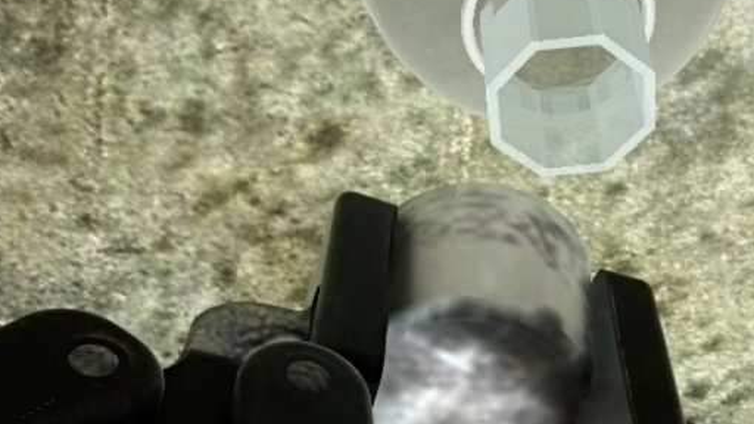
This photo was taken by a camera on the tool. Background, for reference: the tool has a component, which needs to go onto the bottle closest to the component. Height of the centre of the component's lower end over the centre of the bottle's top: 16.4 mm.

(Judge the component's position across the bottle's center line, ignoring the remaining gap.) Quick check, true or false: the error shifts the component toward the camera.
False
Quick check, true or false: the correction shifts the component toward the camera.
True
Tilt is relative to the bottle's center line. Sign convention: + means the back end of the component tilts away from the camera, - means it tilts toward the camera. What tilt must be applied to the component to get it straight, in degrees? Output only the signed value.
+3
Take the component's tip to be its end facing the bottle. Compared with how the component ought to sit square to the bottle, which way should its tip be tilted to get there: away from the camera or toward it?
Toward it
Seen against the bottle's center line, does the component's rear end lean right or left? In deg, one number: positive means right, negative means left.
-4
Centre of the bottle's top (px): [571, 109]
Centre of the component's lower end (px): [478, 273]
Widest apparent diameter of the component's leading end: 224 px
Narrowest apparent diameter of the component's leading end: 172 px
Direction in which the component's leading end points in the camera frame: [0.07, -0.61, 0.79]
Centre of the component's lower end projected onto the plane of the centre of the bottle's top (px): [474, 194]
